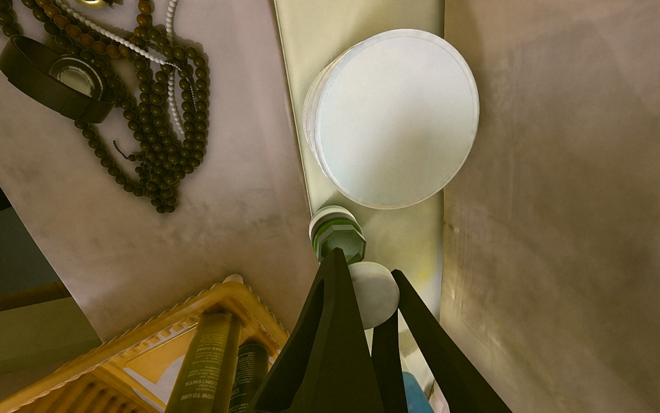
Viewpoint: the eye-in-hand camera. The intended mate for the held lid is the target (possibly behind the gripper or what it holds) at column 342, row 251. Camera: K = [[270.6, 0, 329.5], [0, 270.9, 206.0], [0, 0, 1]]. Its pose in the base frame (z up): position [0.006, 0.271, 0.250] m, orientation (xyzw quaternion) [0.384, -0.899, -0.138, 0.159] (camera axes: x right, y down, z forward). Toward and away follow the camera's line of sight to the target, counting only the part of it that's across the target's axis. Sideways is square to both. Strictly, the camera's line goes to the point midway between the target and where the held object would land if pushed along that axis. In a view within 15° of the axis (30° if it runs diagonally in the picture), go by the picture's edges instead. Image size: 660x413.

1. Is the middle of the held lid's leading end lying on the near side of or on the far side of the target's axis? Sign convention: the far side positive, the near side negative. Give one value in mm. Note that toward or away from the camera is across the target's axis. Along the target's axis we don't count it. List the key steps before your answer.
Leading end at (359, 290), target at (342, 251)
Gap along the axis ≈ 23.5 mm
Pushed straight on, it lands at (347, 262)
Its miss has a component of 12.0 px to the far side
Scale that way ≈ 1.55 px/mm
Offset = 12.0 / 1.55 = 7.7 mm
Answer: 7.7
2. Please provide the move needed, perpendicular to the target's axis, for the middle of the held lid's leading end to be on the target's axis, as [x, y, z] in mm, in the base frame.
[7.4, -2.3, 0.0]
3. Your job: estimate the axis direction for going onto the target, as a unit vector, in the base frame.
[0.00, 0.00, -1.00]
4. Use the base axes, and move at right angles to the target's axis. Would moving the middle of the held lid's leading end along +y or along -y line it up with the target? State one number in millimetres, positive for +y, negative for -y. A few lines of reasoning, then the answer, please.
Move right ≈ -0.5 mm, along [-0.36, -0.93, 0.00]
Move to the far side ≈ -7.7 mm, along [-0.93, 0.36, 0.00]
y: -0.5 × -0.93 + -7.7 × 0.36 = -2.3 mm
Answer: -2.3
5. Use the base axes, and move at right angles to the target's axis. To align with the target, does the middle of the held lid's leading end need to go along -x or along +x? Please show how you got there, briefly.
Move right ≈ -0.5 mm, along [-0.36, -0.93, 0.00]
Move to the far side ≈ -7.7 mm, along [-0.93, 0.36, 0.00]
x: -0.5 × -0.36 + -7.7 × -0.93 = 7.3 mm
Answer: +x
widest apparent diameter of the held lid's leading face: 70 px
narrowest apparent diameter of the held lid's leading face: 53 px
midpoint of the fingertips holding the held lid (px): (362, 264)
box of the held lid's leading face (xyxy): [325, 261, 393, 316]
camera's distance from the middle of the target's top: 14.6 cm
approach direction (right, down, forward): [-0.18, -0.37, 0.91]
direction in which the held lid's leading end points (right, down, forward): [-0.16, -0.41, 0.90]
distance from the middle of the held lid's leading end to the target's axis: 7.8 mm
